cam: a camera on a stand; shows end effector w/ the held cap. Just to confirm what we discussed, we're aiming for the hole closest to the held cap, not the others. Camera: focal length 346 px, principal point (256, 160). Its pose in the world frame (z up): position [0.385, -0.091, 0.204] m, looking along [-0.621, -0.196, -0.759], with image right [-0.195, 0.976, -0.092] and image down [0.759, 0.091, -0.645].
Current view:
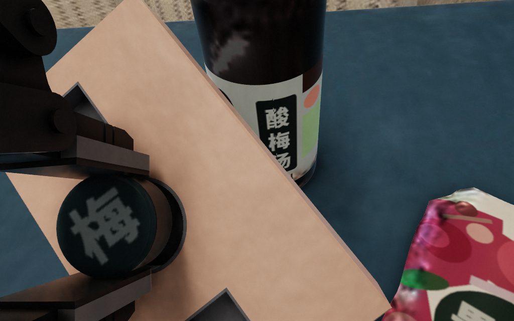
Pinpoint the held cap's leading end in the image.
(127, 222)
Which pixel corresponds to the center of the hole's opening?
(140, 225)
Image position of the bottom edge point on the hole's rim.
(147, 271)
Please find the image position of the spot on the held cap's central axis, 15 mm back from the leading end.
(103, 225)
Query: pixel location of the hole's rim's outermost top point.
(134, 181)
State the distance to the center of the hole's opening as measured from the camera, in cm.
12.6 cm
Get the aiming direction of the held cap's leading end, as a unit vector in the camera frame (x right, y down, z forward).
[0.08, 0.12, 0.99]
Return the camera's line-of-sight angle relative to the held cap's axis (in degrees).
25°
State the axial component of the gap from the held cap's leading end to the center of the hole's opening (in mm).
5.4 mm
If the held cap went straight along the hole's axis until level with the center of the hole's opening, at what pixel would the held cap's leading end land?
(136, 220)
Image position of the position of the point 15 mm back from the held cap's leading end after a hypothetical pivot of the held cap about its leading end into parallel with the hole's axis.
(98, 226)
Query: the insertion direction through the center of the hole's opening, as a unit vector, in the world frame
[-0.58, 0.00, -0.81]
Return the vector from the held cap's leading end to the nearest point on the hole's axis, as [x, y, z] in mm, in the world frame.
[1.1, 1.8, -0.8]
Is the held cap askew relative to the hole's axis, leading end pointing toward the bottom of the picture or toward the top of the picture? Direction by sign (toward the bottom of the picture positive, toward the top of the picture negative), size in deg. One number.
1
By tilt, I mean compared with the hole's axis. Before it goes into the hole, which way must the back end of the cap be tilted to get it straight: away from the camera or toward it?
The back end must be tilted 6° away from the camera.
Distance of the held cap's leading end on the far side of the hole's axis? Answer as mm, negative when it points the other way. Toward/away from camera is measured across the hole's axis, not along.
1.3
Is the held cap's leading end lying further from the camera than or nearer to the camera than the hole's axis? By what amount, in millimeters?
Further, 1.3 mm
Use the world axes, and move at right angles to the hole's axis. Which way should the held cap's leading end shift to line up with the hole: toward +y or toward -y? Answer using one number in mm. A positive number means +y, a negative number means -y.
1.8
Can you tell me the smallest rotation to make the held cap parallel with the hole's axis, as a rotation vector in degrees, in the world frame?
[5, 3, -3]
